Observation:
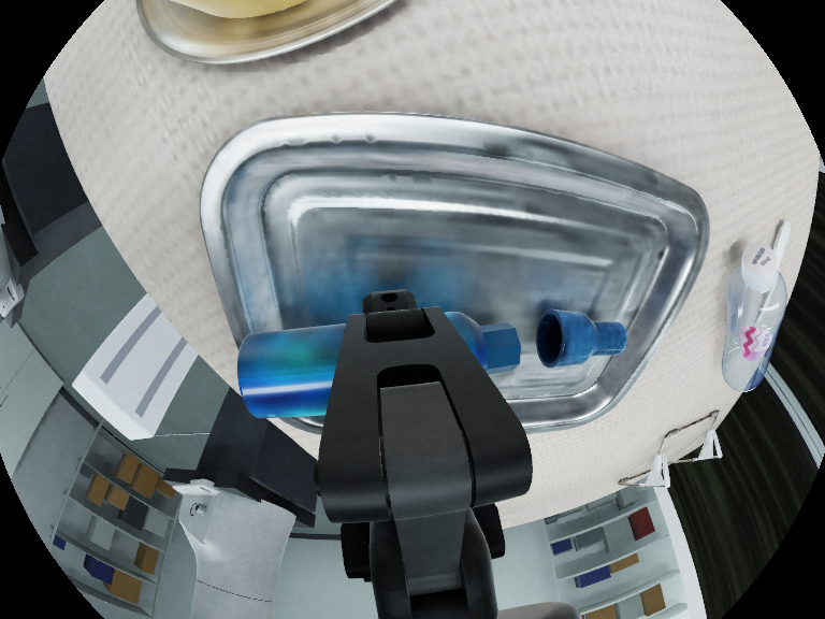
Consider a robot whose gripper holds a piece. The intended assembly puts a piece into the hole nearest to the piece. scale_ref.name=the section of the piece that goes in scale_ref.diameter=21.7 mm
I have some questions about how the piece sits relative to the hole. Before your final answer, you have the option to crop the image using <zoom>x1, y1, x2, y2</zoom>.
<zoom>450, 250, 590, 390</zoom>
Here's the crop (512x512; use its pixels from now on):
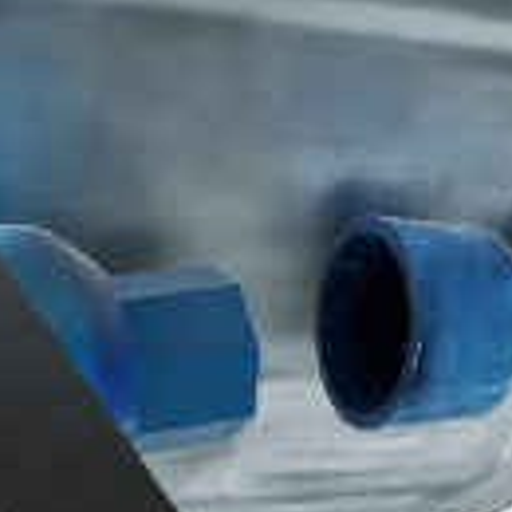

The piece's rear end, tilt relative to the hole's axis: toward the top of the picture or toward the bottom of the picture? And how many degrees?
Down, 9 deg

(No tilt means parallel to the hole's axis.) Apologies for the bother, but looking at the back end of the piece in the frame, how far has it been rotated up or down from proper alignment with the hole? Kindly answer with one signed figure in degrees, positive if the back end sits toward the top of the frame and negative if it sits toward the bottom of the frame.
-9°

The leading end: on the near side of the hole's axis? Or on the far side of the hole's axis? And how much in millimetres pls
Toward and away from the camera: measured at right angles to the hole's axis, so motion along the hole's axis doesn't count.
Far side, 4.3 mm

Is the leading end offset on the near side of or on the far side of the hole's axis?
Far side

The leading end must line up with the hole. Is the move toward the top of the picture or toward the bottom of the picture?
Up

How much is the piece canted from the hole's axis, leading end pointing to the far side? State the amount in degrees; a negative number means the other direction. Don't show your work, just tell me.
3

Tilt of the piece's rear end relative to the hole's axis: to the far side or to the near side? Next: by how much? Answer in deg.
Near side, 3 deg
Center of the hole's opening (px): (362, 323)
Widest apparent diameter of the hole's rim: 183 px
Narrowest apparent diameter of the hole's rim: 87 px
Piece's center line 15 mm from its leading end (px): (116, 368)
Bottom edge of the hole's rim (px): (360, 416)
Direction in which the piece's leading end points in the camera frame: [0.99, -0.11, 0.13]
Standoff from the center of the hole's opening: 19.2 mm
